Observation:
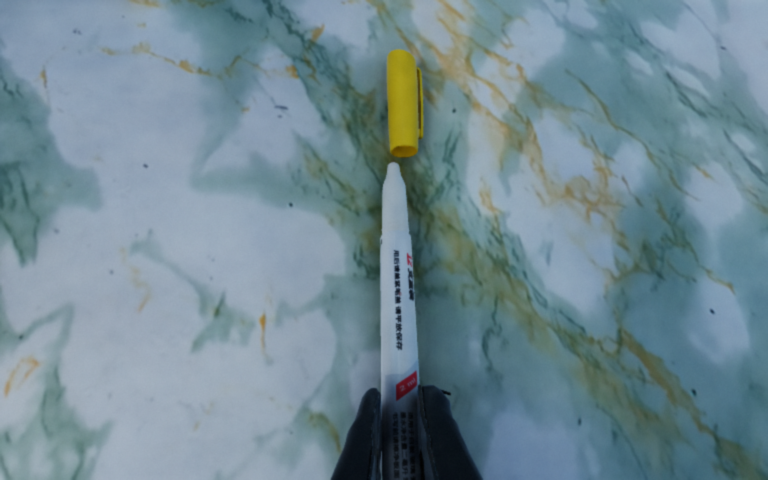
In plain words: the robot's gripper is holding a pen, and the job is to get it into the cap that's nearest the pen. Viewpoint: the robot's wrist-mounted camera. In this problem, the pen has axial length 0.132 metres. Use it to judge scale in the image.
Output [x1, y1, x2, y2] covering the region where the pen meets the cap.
[350, 120, 480, 250]
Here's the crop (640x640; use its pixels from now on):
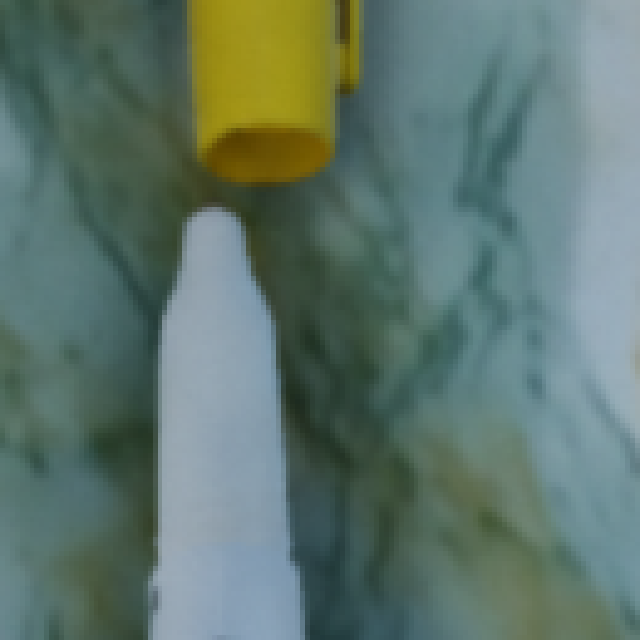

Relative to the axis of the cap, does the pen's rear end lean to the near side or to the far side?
near side

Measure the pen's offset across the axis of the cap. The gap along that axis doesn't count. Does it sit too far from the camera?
No.

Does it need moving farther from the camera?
Yes.

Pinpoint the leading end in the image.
(212, 199)

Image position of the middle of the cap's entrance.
(266, 156)

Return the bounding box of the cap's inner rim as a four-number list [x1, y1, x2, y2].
[206, 126, 327, 184]

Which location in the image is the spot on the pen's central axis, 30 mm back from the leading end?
(223, 545)

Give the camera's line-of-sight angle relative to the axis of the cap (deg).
63°

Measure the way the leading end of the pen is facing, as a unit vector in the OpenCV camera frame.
[-0.01, -0.87, 0.49]

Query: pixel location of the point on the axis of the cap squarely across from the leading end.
(268, 220)

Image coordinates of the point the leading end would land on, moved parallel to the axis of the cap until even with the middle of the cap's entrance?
(211, 134)
